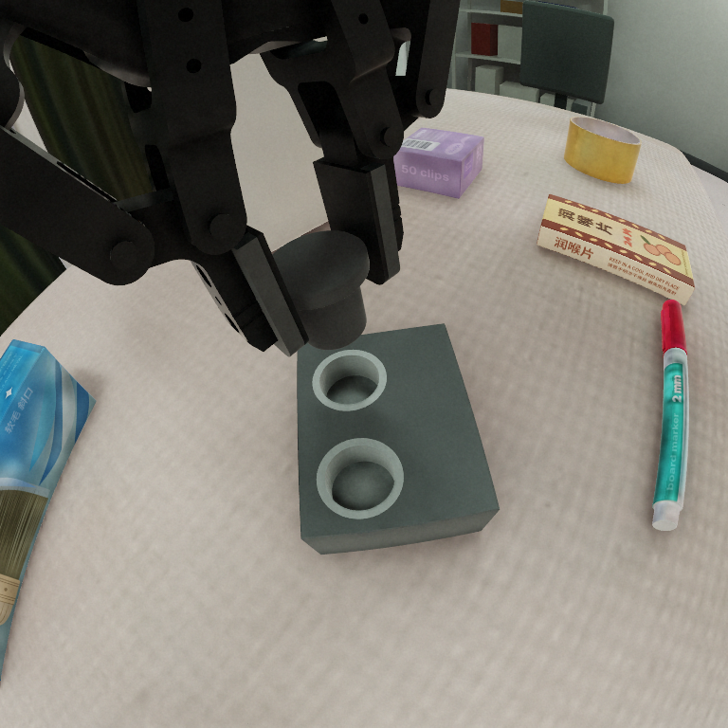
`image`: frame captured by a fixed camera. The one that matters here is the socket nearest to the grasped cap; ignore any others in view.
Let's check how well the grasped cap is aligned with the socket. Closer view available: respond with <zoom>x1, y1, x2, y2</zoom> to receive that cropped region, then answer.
<zoom>260, 210, 500, 450</zoom>
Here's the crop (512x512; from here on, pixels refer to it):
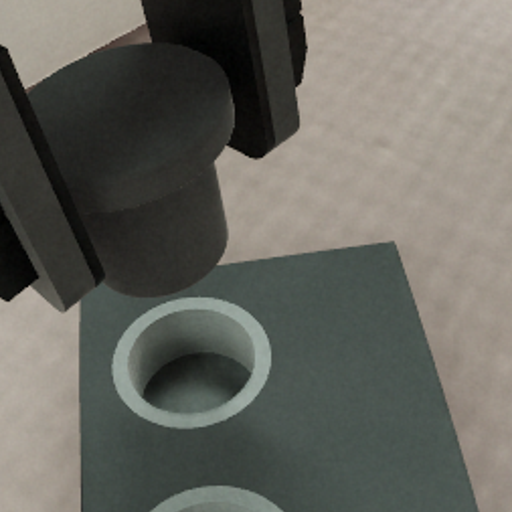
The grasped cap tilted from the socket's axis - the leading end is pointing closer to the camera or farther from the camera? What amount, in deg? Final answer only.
2° closer
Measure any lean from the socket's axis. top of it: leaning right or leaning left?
left
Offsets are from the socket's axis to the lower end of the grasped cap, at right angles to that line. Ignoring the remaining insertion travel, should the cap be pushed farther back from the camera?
Yes.
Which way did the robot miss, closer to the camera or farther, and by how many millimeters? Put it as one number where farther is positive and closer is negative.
-1.7 mm
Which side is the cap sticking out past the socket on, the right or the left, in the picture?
left
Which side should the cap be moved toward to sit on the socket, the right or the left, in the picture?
right
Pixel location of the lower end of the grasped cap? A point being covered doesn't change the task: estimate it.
[160, 248]
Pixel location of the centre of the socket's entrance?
[190, 359]
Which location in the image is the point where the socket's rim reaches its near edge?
[202, 412]
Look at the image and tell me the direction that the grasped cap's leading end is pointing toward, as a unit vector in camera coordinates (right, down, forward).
[0.18, 0.61, 0.77]
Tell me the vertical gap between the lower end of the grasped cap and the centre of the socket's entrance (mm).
31.6
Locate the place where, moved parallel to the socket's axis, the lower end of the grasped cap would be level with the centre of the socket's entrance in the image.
[187, 367]
